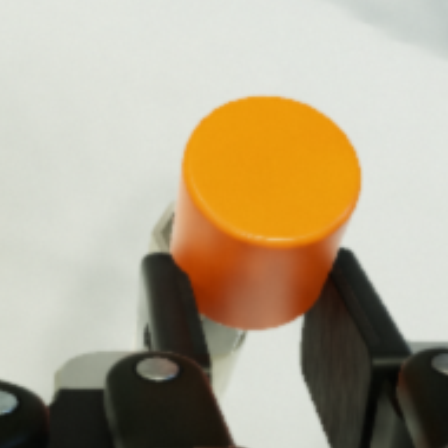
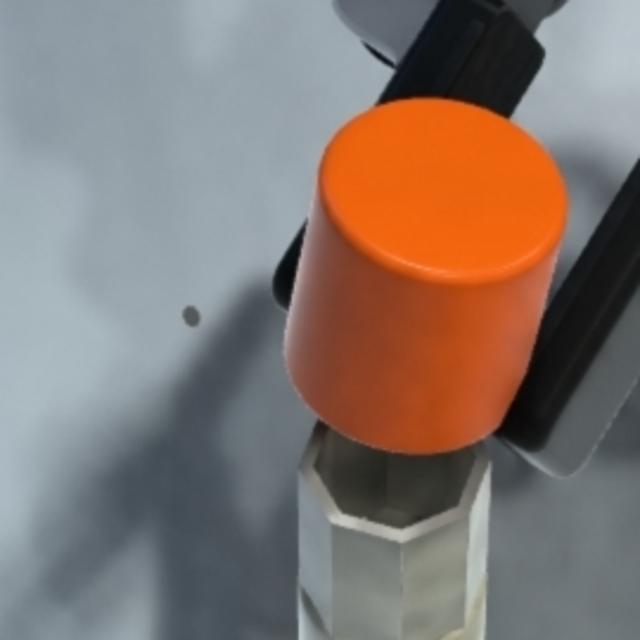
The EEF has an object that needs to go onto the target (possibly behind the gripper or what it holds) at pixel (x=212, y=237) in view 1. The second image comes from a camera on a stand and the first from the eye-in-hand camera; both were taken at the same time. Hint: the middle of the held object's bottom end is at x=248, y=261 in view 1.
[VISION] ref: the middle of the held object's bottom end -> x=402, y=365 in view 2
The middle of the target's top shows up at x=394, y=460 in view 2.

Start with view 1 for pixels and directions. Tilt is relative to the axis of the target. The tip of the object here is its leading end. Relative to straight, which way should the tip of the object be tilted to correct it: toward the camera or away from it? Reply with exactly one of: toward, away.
toward
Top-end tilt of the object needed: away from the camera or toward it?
The top end needs tilting 11° away from the camera.
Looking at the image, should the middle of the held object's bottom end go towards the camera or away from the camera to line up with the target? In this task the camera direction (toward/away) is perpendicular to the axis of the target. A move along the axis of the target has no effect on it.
away
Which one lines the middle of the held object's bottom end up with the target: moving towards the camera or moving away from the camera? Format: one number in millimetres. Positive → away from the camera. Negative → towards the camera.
6
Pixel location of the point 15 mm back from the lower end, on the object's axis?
x=262, y=210
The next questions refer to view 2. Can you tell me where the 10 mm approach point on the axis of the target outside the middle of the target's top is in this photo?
x=395, y=404
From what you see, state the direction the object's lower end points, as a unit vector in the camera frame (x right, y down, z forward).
[-0.17, 0.63, 0.76]
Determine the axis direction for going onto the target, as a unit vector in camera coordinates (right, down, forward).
[-0.03, 0.54, 0.84]
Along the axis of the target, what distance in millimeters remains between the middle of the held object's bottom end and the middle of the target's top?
4 mm
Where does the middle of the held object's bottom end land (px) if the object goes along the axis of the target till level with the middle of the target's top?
x=402, y=387
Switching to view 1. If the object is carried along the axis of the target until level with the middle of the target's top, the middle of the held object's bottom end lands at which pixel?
x=244, y=276
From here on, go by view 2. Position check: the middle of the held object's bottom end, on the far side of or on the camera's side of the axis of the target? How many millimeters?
9 mm to the far side
